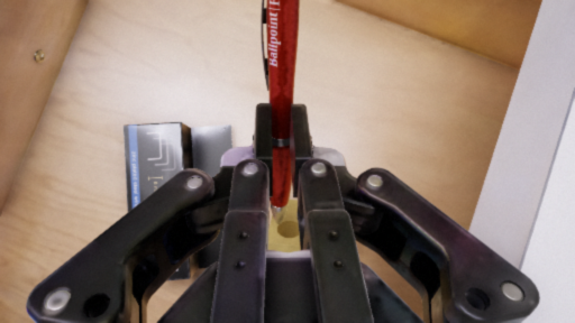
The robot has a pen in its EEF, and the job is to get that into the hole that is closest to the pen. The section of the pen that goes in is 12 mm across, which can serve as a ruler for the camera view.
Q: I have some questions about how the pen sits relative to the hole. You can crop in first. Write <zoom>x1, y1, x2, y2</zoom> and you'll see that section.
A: <zoom>230, 140, 350, 260</zoom>
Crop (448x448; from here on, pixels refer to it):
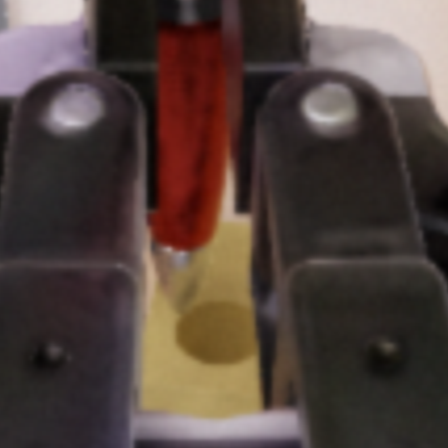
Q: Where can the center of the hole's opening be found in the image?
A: (220, 332)
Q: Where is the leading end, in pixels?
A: (181, 306)
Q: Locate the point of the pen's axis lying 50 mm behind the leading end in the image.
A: (186, 18)
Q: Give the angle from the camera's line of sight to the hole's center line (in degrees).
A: 47.3°
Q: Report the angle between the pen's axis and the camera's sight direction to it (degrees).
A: 46.3°
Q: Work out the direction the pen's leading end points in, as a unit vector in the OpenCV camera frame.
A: [-0.03, 0.83, 0.56]
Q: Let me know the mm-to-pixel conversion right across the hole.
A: 6.8
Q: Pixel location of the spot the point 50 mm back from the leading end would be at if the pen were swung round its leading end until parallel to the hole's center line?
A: (182, 11)
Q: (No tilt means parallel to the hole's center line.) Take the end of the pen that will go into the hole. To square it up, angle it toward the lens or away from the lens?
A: Toward the lens
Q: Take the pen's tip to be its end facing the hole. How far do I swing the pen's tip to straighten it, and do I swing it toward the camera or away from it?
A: 2.0°, toward the camera
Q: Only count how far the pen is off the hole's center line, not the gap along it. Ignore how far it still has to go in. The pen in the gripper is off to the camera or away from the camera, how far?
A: Away from the camera, 3 mm.
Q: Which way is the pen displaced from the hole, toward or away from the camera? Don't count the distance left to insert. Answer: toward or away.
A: away
